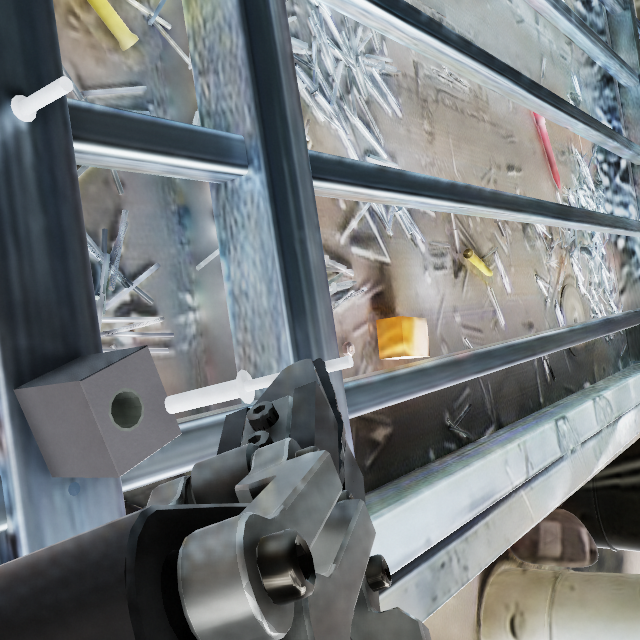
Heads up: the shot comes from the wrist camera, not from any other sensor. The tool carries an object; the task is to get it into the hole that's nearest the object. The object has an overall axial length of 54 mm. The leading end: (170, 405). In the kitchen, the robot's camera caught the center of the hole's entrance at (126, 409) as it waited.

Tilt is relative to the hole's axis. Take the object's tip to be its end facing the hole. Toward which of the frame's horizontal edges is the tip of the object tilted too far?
Toward the bottom edge

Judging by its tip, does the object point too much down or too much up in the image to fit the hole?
down

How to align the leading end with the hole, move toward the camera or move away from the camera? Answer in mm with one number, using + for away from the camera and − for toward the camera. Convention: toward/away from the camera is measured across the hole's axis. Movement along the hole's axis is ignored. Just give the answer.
4.2

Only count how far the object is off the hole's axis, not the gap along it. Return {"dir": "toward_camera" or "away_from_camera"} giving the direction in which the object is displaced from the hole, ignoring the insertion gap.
{"dir": "toward_camera"}

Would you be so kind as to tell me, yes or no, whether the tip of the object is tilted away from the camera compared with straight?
No

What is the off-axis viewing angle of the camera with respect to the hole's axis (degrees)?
37.6 deg

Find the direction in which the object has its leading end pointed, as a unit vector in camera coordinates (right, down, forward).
[-0.89, 0.25, 0.39]

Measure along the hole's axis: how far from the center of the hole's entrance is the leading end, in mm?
24.2 mm

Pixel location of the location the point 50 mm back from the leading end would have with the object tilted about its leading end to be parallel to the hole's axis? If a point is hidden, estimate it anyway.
(316, 392)

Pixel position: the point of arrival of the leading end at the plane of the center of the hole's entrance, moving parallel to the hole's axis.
(114, 409)
